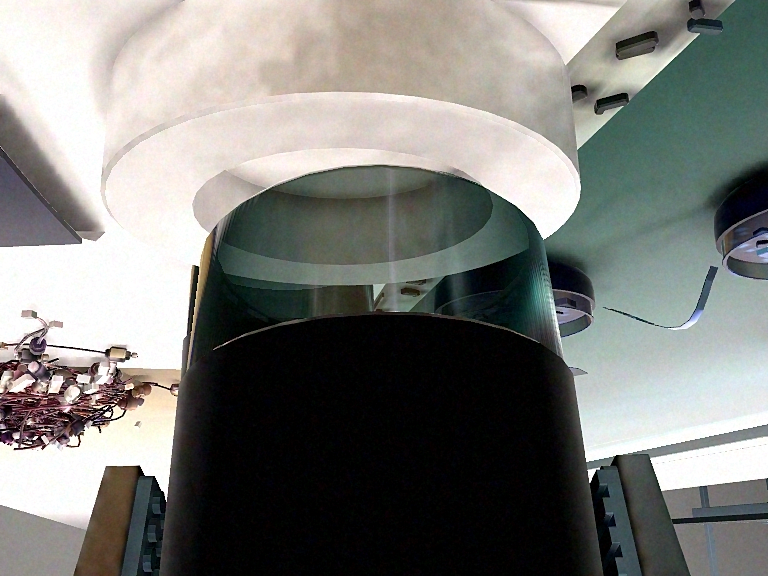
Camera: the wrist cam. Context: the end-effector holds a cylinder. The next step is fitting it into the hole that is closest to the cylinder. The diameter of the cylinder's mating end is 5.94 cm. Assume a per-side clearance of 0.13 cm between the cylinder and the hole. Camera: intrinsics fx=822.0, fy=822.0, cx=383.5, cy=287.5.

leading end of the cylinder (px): (373, 259)
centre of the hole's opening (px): (343, 216)
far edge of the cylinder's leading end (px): (372, 331)
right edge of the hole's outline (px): (491, 215)
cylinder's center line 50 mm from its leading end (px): (380, 553)
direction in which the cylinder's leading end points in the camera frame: [-0.03, -0.87, 0.49]
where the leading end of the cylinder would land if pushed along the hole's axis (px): (372, 164)
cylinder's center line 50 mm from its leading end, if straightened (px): (379, 560)

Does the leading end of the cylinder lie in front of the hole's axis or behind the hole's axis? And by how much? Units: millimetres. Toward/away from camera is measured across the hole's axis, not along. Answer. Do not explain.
in front, 24 mm

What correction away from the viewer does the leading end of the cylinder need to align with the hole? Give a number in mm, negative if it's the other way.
+24

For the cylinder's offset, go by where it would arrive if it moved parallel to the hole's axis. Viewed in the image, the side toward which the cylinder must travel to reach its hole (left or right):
Left

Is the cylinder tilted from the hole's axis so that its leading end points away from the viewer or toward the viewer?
away

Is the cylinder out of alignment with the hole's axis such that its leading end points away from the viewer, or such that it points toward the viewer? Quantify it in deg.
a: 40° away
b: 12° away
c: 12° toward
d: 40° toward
b
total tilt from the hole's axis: 12°
